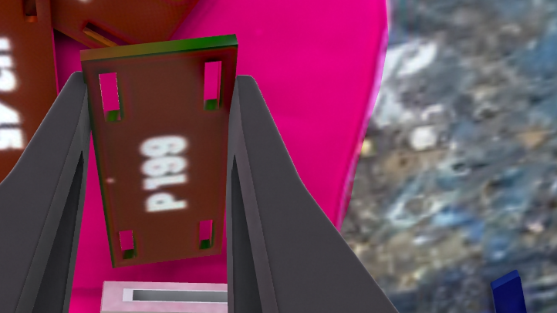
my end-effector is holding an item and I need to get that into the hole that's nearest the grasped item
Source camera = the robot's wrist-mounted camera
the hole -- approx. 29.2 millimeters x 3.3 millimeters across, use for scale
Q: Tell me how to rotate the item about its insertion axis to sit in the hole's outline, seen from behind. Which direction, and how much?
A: Clockwise, 10 degrees

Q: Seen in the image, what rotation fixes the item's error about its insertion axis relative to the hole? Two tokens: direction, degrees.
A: clockwise 10

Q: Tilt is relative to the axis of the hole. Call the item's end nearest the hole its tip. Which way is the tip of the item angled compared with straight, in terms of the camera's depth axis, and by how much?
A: Away from the camera, 4°

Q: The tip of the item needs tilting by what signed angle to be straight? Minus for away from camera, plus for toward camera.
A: +4°

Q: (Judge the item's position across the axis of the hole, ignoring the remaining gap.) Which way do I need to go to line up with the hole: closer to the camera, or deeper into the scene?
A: Closer to the camera.

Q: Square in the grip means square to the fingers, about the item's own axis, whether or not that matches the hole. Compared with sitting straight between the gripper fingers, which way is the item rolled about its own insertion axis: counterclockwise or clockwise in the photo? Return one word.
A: counterclockwise

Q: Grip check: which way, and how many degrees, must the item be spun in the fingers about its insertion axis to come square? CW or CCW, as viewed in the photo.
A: CW 10°

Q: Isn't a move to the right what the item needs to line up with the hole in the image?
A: Yes

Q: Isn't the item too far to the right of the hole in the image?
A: No

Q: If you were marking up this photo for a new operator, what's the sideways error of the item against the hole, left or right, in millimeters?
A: Left, 4.8 mm
